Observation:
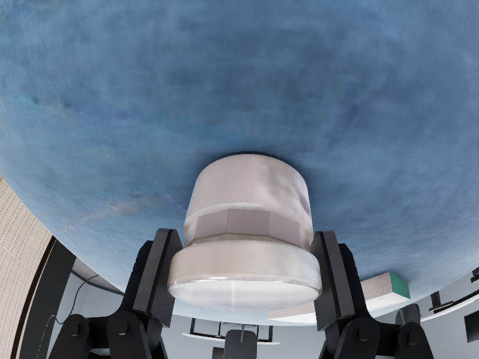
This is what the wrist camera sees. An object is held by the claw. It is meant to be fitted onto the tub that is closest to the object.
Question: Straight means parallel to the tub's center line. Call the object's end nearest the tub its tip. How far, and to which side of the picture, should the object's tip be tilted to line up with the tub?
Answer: 3.1° to the right
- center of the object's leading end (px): [244, 271]
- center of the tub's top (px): [245, 262]
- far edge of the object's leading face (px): [243, 289]
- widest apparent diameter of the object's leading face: 147 px
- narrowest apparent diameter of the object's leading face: 51 px
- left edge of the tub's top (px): [183, 256]
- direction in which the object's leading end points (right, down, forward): [0.03, -0.74, 0.68]
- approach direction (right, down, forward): [0.09, -0.74, 0.67]
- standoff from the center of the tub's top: 4.1 mm
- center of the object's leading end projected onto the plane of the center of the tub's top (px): [245, 261]
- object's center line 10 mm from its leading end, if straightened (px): [242, 294]
